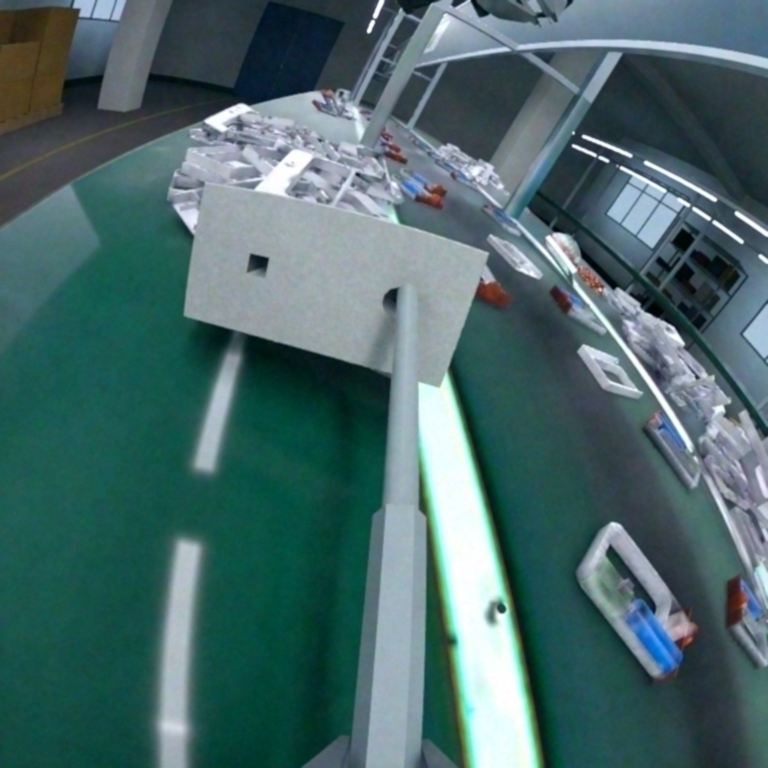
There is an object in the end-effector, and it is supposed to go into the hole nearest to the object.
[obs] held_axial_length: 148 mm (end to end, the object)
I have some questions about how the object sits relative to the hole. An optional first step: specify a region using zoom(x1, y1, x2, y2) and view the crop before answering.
zoom(360, 230, 470, 340)
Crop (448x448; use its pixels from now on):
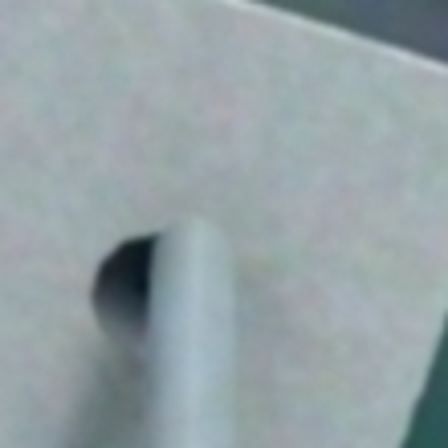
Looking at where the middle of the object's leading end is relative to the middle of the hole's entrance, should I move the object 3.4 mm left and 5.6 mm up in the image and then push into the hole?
Not yet. That move goes the wrong way. Tilt the object's tail end 17° up in the image, pivoting on its leading end. Shift the object 3.4 mm left and 5.6 mm down in the image. Then push it straight in.
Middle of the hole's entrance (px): (155, 297)
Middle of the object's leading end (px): (193, 251)
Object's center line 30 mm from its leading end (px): (188, 439)
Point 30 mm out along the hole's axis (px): (152, 376)
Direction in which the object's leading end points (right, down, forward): [0.06, -0.65, 0.75]
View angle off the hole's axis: 12°
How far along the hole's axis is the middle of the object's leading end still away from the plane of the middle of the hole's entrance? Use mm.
Unclear when looking along the axis: about 0 to 11 mm. A side view would help.
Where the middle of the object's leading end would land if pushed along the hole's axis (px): (192, 239)
